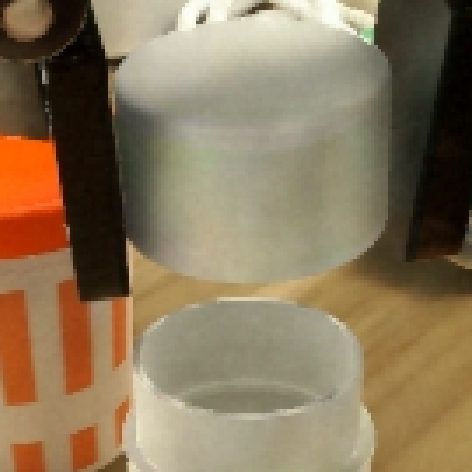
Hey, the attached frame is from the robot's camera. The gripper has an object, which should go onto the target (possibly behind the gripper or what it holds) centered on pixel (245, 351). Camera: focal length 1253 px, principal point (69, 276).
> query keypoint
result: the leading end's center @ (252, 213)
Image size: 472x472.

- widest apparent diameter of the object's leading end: 264 px
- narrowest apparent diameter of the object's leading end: 130 px
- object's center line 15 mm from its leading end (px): (249, 103)
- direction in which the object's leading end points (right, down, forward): [0.10, 0.84, 0.53]
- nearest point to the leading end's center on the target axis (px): (242, 225)
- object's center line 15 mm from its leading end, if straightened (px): (250, 99)
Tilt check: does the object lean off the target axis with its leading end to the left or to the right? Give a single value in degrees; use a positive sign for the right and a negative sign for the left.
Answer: +0.2
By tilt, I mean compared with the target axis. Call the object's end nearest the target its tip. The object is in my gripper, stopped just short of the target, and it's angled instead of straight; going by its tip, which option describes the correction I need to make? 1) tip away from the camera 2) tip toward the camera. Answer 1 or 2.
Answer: 2
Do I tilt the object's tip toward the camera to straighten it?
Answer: Yes.
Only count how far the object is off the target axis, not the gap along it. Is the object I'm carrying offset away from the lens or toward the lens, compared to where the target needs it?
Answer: It's offset away from the lens.
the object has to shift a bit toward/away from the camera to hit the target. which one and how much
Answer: toward, 3.2 mm
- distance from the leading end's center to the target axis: 0.35 cm
